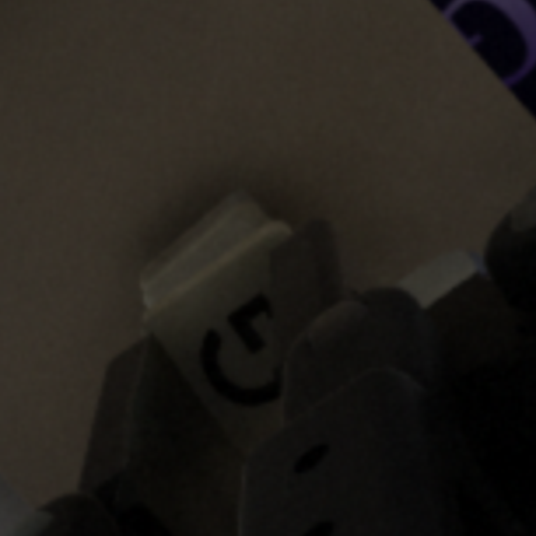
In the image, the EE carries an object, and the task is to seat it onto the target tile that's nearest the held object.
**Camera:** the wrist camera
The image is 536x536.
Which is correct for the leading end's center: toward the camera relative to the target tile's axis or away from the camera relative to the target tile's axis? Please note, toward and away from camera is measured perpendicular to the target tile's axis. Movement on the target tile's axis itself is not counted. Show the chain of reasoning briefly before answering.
Leading end at (259, 334), target tile at (239, 307)
Gap along the axis ≈ 32.8 mm
Pushed straight on, it lands at (272, 241)
Its miss has a component of 70.7 px toward the camera
Scale that way ≈ 7.47 px/mm
Offset = 70.7 / 7.47 = 9.5 mm
Final answer: toward
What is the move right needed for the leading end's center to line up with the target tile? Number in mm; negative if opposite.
-2.9
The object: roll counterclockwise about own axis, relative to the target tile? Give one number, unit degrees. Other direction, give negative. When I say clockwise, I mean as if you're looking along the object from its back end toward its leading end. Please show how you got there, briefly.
Across its leading end, its midline runs from (188, 385) to (330, 283)
Matched to the target tile, that would run from (193, 392) to (325, 277)
So it's rolled about 6° clockwise
Final answer: -6
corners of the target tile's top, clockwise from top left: (136, 298), (246, 204), (343, 316), (232, 409)
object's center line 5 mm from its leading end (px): (260, 351)
